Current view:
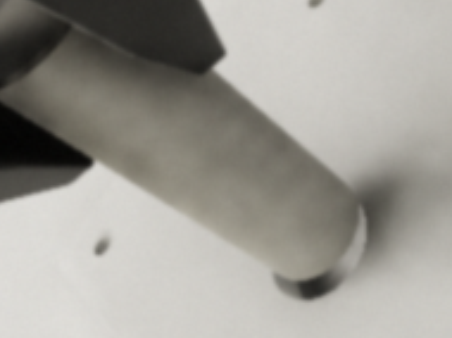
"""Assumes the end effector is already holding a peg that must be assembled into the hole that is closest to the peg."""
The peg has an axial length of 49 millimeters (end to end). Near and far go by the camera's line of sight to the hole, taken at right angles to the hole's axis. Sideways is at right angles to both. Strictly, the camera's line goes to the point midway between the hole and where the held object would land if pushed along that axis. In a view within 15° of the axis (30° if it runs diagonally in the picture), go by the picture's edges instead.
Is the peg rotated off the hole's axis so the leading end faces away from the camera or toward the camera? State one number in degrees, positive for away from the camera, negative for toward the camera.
-1

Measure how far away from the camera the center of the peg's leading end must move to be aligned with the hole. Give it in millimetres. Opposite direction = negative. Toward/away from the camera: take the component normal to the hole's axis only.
1.6

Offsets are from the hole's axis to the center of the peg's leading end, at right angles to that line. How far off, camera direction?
1.6 mm too close to the camera.

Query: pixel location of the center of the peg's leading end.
(314, 229)

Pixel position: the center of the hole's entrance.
(317, 243)

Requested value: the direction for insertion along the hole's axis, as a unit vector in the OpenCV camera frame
[0.49, 0.48, 0.73]

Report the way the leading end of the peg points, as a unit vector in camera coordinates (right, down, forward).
[0.49, 0.50, 0.72]

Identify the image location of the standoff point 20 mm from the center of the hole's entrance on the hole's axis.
(230, 184)

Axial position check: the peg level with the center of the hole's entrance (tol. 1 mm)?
No

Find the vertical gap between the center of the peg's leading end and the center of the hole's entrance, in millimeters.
3.9 mm

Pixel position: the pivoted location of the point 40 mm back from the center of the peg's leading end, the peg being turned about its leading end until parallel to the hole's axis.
(98, 78)

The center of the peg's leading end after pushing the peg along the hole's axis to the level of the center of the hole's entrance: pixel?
(329, 239)
